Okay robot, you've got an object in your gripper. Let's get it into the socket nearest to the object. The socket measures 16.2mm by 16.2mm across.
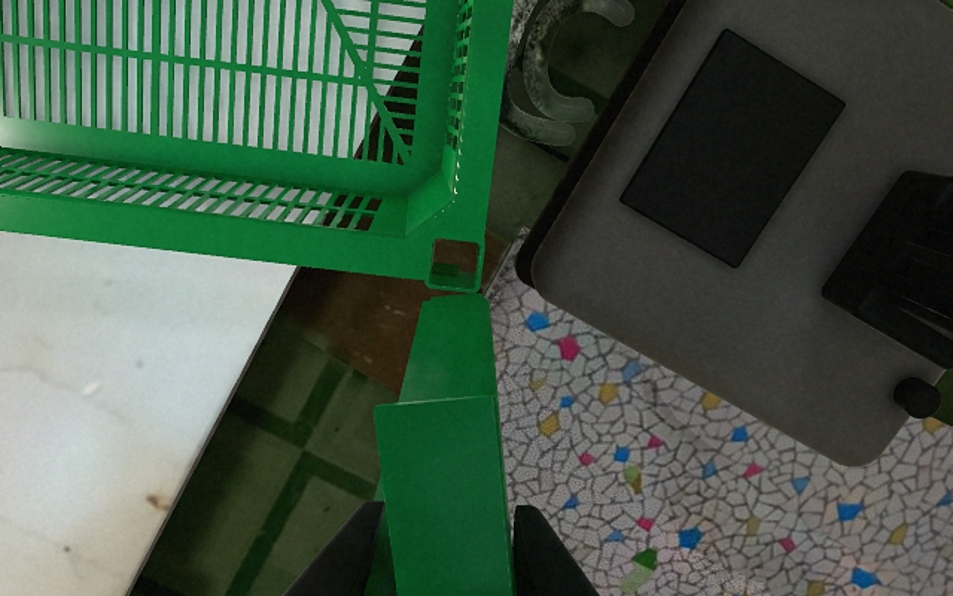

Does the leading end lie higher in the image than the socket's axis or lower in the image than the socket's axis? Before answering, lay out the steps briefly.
Leading end at [459, 319], socket at [454, 263]
Gap along the axis ≈ 29.2 mm
Pushed straight in, it lands at [461, 295]
Its miss has a component of 32.0 px toward the bottom of the picture
Scale that way ≈ 2.88 px/mm
Offset = 32.0 / 2.88 = 11.1 mm
Answer: lower
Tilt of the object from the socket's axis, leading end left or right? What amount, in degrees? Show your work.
Leading end at [459, 319]
50 mm back along its center line: [456, 374]
If it were straight, that would be at [455, 376]
The difference has a component of 1.3 px right
At about 4.13 px/mm, that's 1.3 / 4.13 = 0.3 mm
Its rear end leans asin(0.3 / 50) = 0° that way
Answer: 0°
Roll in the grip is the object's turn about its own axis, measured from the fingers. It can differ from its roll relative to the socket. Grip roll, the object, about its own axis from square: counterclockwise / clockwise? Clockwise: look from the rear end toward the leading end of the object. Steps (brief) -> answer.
Across its leading end, its midline runs from [434, 321] to [485, 317]
Square in the fingers, that would run from [433, 319] to [485, 320]
So it's rolled about 7° counterclockwise
Answer: counterclockwise
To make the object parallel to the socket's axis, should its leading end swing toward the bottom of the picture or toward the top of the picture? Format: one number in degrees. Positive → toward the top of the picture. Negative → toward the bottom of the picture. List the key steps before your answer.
Leading end at [459, 319]
50 mm back along its center line: [456, 374]
If it were straight, that would be at [455, 376]
The difference has a component of 2.0 px toward the top of the picture
At about 3.9 px/mm, that's 2.0 / 3.9 = 0.5 mm
Its rear end leans asin(0.5 / 50) = 1° that way, so its leading end points toward the bottom of the picture
Answer: 1
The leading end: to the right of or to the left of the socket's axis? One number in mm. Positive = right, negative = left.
2.2
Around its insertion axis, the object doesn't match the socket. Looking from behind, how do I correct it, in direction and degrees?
Clockwise by 12°
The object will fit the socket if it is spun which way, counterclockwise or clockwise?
clockwise
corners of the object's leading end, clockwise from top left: [431, 297], [482, 292], [487, 341], [436, 346]
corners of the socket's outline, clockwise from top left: [433, 237], [481, 243], [475, 289], [428, 284]
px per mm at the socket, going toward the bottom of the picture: 2.9
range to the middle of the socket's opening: 26.3 cm
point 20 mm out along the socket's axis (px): [453, 277]
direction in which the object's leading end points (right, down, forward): [-0.01, -0.24, 0.97]
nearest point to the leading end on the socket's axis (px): [452, 283]
